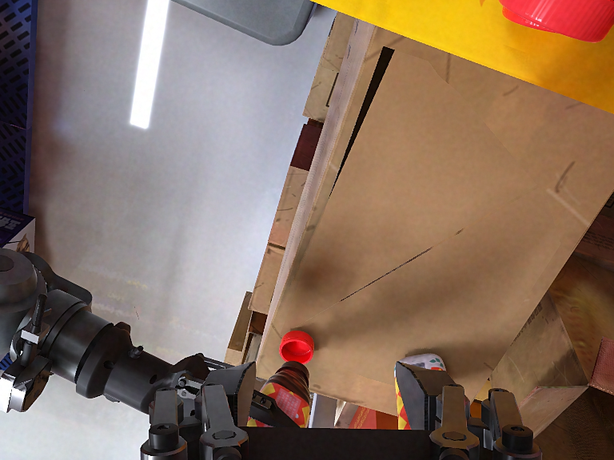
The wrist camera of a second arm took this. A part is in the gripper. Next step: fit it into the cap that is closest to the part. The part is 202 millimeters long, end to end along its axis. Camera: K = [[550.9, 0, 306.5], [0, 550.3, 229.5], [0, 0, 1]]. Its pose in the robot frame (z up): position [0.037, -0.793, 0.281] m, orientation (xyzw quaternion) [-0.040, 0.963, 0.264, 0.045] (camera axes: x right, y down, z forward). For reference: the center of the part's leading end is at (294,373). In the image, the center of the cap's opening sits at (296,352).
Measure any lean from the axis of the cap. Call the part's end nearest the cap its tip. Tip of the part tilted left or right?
Right
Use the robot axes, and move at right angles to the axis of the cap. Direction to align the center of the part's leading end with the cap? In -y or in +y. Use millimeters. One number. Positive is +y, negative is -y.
-2
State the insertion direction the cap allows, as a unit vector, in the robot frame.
[0.00, 0.00, -1.00]
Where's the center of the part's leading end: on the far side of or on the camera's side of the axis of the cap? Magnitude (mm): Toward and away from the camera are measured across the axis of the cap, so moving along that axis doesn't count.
Far side, 2 mm
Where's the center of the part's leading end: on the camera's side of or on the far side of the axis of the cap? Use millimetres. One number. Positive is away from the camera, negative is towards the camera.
2
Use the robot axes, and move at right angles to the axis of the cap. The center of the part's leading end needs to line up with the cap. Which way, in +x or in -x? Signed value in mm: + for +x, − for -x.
2
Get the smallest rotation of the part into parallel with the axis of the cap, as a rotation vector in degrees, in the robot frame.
[-10, -7, 0]
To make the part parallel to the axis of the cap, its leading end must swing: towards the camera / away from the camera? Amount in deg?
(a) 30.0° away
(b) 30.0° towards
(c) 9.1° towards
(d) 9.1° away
c
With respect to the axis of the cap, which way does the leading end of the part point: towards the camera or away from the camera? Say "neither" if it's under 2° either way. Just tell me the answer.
Away
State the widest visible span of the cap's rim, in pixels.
30 px
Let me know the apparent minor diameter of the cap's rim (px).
22 px
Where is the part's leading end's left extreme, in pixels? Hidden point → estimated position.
(280,369)
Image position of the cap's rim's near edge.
(298,341)
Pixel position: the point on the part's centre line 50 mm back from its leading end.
(282,401)
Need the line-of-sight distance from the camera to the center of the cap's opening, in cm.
65.4 cm
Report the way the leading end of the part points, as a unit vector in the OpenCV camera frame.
[0.22, -0.34, 0.92]
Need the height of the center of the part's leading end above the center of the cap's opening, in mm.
32 mm
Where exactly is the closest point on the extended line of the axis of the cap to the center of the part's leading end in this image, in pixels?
(292,372)
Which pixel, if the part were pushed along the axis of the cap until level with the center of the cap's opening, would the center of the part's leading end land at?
(298,353)
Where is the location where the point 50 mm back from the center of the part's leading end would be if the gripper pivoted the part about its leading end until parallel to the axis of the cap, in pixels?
(288,409)
